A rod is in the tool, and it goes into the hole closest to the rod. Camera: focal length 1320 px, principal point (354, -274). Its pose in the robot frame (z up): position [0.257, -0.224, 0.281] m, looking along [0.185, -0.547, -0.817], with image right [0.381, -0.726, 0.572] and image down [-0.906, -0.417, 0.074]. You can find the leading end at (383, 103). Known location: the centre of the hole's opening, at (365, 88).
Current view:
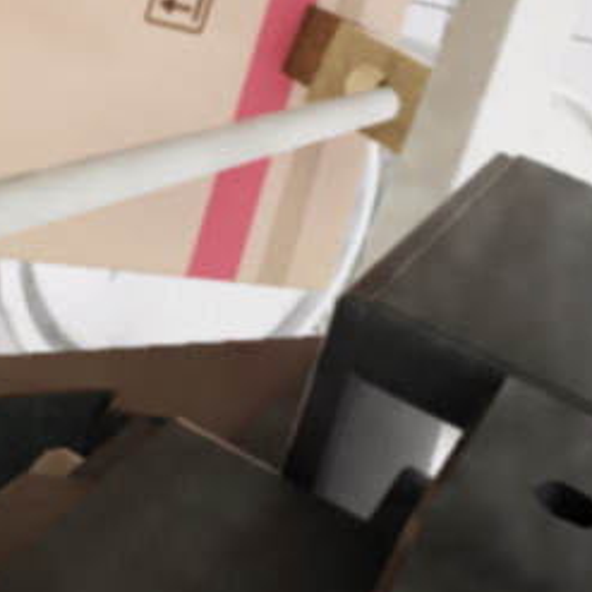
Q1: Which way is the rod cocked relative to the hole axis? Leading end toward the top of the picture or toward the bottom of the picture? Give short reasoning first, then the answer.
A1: Leading end at (383, 103)
50 mm back along its center line: (279, 131)
If it were straight, that would be at (271, 71)
The difference has a component of 55.2 px toward the bottom of the picture
At about 5.48 px/mm, that's 55.2 / 5.48 = 10.1 mm
Its rear end leans asin(10.1 / 50) = 12° that way, so its leading end points toward the top of the picture
Final answer: Up
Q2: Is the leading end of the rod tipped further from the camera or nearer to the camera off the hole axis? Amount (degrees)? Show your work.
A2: Leading end at (383, 103)
50 mm back along its center line: (279, 131)
If it were straight, that would be at (271, 71)
The difference has a component of 21.4 px nearer to the camera
At about 4.53 px/mm, that's 21.4 / 4.53 = 4.7 mm
Its rear end leans asin(4.7 / 50) = 5° that way, so its leading end points further from the camera
Final answer: Further, 5 degrees
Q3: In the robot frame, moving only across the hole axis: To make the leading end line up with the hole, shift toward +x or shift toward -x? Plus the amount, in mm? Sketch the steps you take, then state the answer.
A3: Move toward the bottom of the picture ≈ -1.9 mm, along [-0.99, -0.05, 0.12]
Move further from the camera ≈ 8.3 mm, along [-0.13, 0.38, -0.91]
x: -1.9 × -0.99 + 8.3 × -0.13 = 0.8 mm
Final answer: +x, 0.8 mm
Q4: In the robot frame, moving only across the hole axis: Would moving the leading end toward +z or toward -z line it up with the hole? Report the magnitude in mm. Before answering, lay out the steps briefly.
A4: Move toward the bottom of the picture ≈ -1.9 mm, along [-0.99, -0.05, 0.12]
Move further from the camera ≈ 8.3 mm, along [-0.13, 0.38, -0.91]
z: -1.9 × 0.12 + 8.3 × -0.91 = -7.8 mm
Final answer: -z, 7.8 mm
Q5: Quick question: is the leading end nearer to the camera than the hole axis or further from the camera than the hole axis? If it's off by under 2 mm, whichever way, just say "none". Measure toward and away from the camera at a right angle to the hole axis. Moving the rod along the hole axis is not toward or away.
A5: Nearer
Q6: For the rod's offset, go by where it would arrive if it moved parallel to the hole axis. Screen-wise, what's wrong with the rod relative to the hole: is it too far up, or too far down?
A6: It's too far down on the screen.
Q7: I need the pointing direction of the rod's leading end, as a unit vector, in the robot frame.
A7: [0.19, -0.85, -0.49]
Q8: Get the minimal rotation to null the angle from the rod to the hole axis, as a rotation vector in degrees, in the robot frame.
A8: [-7, 4, -10]
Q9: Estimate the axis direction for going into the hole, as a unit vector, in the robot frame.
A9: [0.00, -0.92, -0.39]
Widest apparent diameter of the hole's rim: 49 px
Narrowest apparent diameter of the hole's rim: 42 px
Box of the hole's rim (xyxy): [344, 64, 387, 113]
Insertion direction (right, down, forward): [0.45, 0.36, 0.82]
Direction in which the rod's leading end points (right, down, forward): [0.41, 0.15, 0.90]
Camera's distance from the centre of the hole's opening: 31.4 cm
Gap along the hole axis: 5.9 mm
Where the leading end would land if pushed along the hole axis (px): (395, 106)
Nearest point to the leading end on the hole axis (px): (354, 85)
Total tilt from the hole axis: 13 degrees
